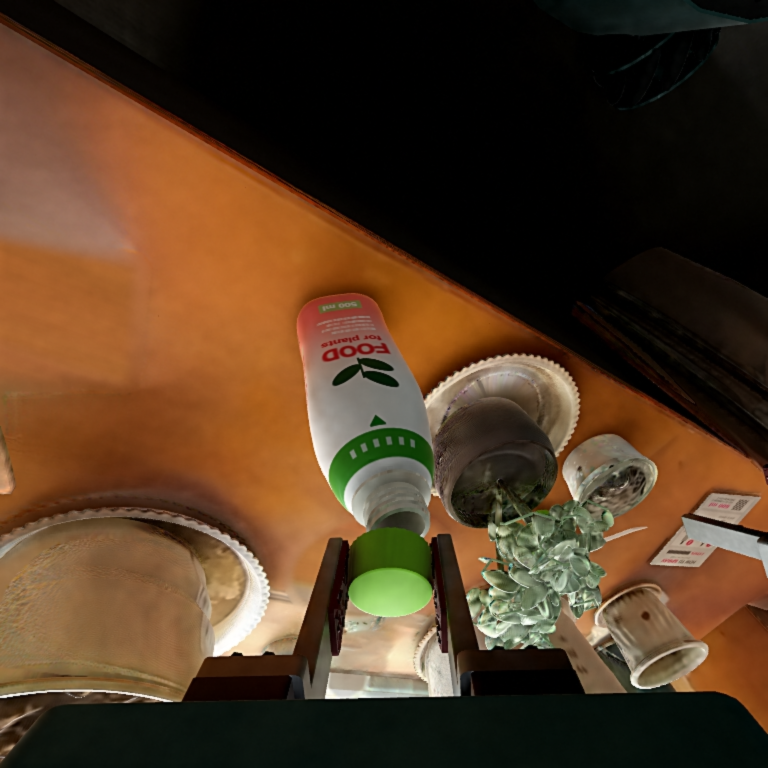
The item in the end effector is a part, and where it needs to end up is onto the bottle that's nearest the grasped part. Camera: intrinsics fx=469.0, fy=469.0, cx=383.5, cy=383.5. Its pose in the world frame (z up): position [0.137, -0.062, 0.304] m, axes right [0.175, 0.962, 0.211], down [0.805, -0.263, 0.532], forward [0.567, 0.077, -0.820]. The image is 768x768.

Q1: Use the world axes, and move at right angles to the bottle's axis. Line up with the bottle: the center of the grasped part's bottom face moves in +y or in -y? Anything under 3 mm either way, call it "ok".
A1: +y

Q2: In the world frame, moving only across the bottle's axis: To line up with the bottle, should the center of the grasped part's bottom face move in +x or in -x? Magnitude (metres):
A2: 0.0006 m -x

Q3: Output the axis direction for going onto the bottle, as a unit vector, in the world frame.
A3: [0.00, 0.00, -1.00]

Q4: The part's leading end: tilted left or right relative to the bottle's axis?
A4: right

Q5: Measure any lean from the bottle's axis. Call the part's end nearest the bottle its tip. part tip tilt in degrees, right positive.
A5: 12.0

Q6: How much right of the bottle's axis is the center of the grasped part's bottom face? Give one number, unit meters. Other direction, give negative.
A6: -0.0066

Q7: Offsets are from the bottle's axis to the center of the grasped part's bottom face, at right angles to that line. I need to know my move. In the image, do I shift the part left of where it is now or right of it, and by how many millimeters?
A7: Right of it, 6.6 mm

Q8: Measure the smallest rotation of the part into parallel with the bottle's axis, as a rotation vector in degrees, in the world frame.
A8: [-12, 1, 0]

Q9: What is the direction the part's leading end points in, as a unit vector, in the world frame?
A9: [0.03, 0.21, -0.98]
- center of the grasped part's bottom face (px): (389, 554)
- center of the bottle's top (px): (400, 529)
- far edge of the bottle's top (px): (405, 548)
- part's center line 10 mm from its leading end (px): (390, 578)
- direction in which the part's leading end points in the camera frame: [0.00, -0.55, 0.83]
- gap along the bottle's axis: 0.0092 m
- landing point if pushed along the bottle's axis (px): (384, 535)
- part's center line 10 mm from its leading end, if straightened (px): (395, 577)
